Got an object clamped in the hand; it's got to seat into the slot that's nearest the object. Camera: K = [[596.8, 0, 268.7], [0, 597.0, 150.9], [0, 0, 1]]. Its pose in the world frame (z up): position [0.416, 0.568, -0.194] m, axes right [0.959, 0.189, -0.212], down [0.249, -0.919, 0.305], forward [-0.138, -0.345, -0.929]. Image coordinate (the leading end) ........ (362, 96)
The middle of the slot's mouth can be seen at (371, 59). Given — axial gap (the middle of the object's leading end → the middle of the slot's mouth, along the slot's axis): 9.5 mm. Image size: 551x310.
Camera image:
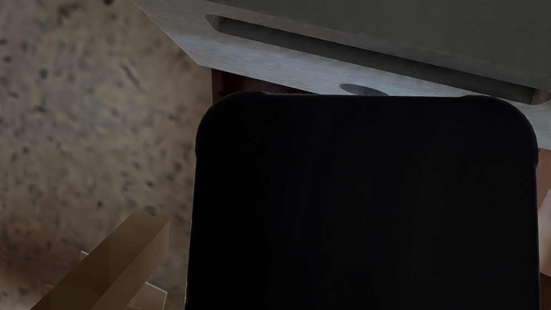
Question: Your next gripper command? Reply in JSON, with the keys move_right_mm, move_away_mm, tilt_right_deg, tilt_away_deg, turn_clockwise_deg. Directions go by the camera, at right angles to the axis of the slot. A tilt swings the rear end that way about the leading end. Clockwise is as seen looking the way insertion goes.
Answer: {"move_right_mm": -0.1, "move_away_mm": -0.2, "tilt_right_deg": -12, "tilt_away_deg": 7, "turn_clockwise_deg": 0}
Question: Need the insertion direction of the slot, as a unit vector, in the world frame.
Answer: [0.00, 0.92, -0.40]
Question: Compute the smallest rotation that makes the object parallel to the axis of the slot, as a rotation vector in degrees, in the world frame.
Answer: [7, -5, -12]
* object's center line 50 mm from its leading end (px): (356, 301)
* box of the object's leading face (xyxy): [226, 86, 508, 105]
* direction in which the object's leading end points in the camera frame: [0.06, -0.98, 0.20]
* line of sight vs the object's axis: 73°
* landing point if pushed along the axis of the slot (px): (371, 60)
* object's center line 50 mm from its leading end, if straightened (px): (311, 290)
